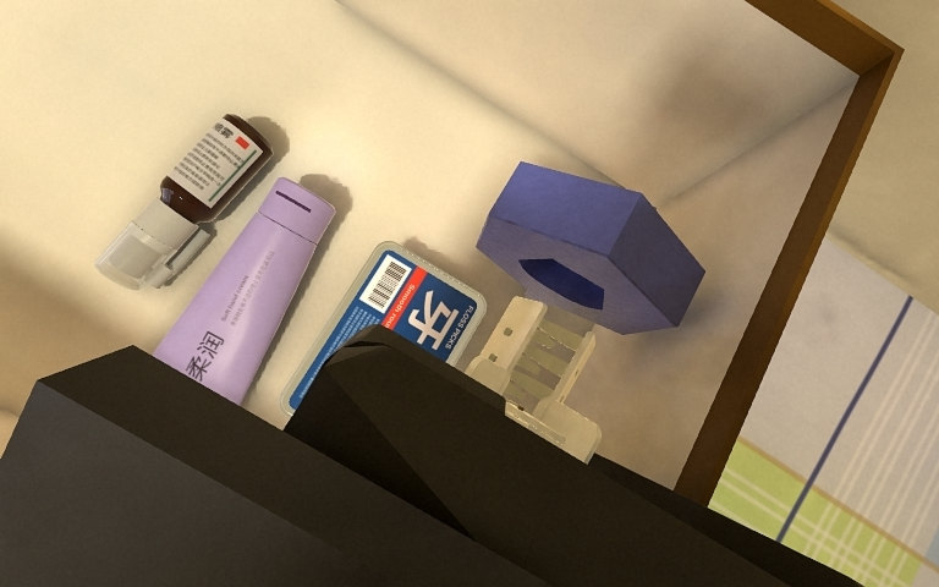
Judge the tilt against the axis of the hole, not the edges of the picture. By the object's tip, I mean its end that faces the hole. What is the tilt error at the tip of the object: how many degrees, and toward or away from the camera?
4° toward the camera

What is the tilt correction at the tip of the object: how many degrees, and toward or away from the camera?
4° away from the camera

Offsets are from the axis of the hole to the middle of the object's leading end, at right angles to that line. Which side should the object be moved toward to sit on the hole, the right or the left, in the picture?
left
